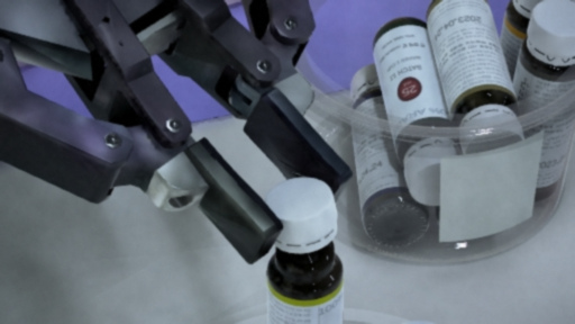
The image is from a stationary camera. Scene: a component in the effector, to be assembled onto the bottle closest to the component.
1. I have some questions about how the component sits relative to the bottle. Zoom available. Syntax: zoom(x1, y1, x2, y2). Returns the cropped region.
zoom(250, 170, 370, 290)
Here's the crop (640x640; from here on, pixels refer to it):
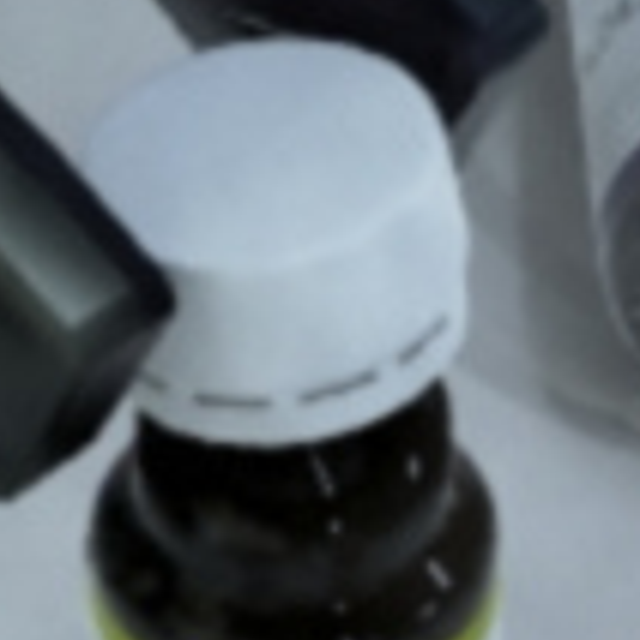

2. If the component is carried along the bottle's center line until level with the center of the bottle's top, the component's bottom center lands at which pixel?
[289, 413]

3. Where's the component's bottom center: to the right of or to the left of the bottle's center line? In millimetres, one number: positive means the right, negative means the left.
-0.2

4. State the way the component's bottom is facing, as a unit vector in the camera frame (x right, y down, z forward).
[0.14, 0.78, 0.60]

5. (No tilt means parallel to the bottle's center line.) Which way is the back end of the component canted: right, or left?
It's canted left.

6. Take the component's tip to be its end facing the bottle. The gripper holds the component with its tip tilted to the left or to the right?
The tip is tilted to the right.

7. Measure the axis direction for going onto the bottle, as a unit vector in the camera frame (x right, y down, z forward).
[0.01, 0.75, 0.67]

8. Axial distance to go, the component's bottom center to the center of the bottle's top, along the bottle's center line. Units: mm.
6.6 mm

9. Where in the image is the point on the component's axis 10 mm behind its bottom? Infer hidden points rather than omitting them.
[264, 197]

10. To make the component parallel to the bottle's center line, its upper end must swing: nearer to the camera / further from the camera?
nearer

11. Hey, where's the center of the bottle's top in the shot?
[293, 414]

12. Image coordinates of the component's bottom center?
[289, 331]
